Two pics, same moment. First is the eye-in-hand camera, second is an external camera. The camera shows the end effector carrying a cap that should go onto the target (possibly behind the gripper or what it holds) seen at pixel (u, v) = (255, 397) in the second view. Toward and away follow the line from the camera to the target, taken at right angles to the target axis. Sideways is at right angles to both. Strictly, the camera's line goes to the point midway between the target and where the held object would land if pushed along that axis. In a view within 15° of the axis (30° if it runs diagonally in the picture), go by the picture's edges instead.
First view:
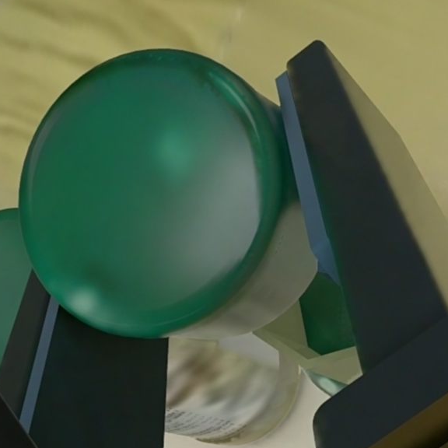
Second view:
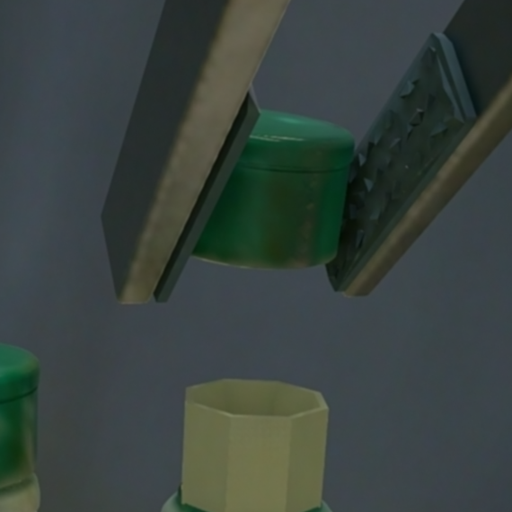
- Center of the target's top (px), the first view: [322, 277]
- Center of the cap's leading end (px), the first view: [215, 212]
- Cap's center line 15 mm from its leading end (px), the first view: [168, 196]
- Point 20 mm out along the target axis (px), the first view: [268, 247]
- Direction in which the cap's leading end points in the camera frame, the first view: [0.35, 0.21, 0.91]
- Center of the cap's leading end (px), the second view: [246, 243]
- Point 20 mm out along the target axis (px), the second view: [261, 295]
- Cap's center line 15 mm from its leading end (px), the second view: [255, 164]
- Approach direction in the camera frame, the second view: [-0.06, 0.97, 0.24]
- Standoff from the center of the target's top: 29 mm
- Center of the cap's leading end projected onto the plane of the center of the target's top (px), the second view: [238, 391]
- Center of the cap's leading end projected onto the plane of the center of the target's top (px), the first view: [299, 259]
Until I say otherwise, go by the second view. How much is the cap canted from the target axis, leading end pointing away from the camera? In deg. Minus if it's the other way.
8
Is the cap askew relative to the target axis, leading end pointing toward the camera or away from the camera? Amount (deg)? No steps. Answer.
8 deg away
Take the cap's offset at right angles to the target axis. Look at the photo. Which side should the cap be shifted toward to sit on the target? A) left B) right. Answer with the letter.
B
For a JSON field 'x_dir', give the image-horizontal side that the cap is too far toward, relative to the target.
left
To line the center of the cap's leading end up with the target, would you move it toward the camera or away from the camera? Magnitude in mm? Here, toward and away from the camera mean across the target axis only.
4 mm toward
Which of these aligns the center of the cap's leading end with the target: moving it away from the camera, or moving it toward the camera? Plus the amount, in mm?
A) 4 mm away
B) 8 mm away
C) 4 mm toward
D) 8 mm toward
C
